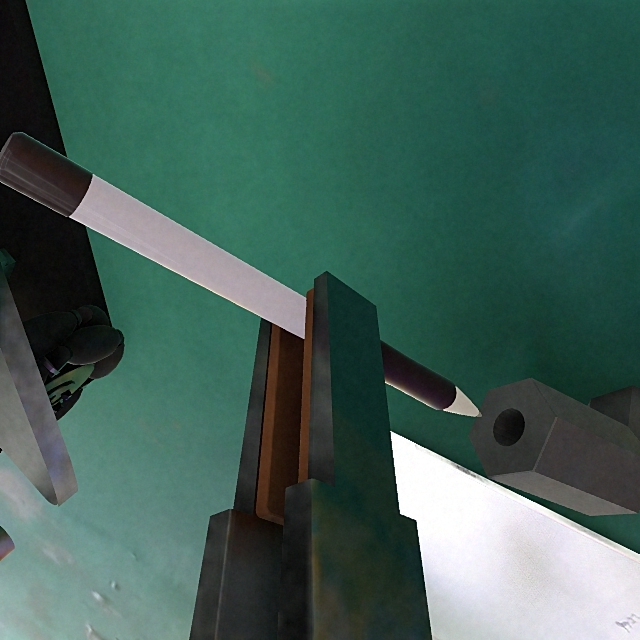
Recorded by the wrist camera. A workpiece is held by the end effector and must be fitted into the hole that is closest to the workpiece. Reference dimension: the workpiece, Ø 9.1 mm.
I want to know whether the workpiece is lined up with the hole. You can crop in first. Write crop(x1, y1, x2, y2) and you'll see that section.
crop(390, 330, 560, 500)
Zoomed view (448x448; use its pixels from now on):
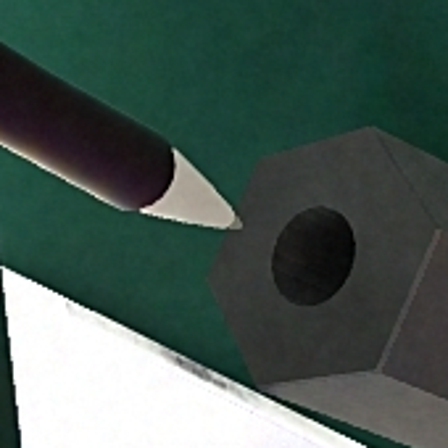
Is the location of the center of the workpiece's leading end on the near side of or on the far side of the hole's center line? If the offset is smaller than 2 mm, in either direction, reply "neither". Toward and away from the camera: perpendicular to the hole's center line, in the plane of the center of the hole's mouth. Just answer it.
neither
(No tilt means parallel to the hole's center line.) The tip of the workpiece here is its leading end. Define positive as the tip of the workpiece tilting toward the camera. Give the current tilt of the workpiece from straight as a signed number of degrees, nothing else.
-12
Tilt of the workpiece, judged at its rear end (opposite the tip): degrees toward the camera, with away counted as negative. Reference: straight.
12°
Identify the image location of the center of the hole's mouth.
(312, 255)
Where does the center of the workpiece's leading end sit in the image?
(239, 225)
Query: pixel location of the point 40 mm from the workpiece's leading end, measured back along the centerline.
(27, 108)
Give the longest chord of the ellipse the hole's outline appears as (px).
102 px
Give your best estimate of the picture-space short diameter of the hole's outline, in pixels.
79 px
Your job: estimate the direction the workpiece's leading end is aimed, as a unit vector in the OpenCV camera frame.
[0.70, 0.39, 0.60]
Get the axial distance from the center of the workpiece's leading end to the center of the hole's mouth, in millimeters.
12.3 mm
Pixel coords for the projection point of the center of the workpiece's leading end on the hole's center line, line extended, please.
(239, 223)
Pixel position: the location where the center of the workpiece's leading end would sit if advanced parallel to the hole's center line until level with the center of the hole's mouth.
(312, 257)
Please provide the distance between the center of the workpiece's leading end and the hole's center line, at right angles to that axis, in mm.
0.2 mm
